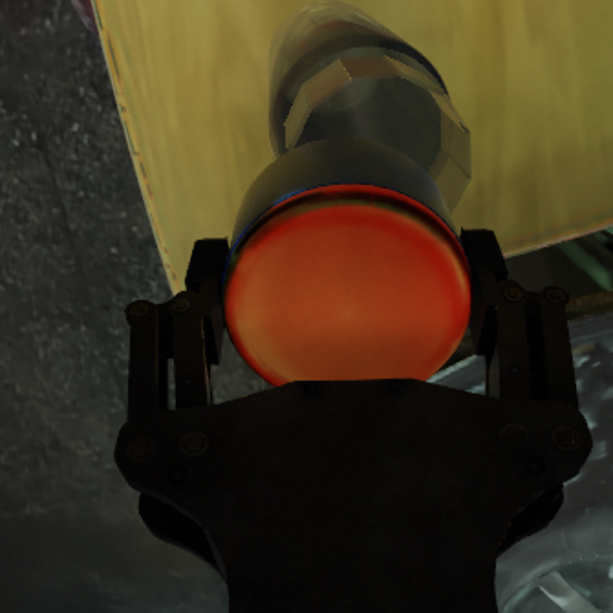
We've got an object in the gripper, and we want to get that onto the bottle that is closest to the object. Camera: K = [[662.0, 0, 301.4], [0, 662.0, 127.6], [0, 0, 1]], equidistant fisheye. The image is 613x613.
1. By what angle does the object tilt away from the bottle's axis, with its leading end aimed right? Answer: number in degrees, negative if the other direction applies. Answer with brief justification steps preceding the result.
Leading end at x=342, y=240
30 mm back along its center line: x=346, y=289
If it were straight, that would be at x=355, y=291
The difference has a component of 7.6 px left
At about 4.0 px/mm, that's 7.6 / 4.0 = 1.9 mm
Its back end leans asin(1.9 / 30) = 4° that way, so its leading end points right
Final answer: 4
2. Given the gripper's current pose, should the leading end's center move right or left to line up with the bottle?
Right
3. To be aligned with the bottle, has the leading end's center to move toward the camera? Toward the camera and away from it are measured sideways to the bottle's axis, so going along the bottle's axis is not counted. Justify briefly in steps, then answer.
Leading end at x=342, y=240, bottle at x=381, y=165
Gap along the axis ≈ 9.1 mm
Pushed straight on, it lands at x=339, y=227
Its miss has a component of 44.2 px away from the camera
Scale that way ≈ 3.07 px/mm
Offset = 44.2 / 3.07 = 14.4 mm
Final answer: Yes
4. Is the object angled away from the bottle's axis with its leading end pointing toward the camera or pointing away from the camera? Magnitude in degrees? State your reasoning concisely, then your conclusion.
Leading end at x=342, y=240
30 mm back along its center line: x=346, y=289
If it were straight, that would be at x=355, y=291
The difference has a component of 4.3 px toward the camera
At about 3.42 px/mm, that's 4.3 / 3.42 = 1.3 mm
Its back end leans asin(1.3 / 30) = 2° that way, so its leading end points away from the camera
Final answer: 2° away
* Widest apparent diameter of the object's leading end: 214 px
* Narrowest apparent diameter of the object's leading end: 194 px
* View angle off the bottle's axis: 21°
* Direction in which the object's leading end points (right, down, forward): [0.03, -0.25, 0.97]
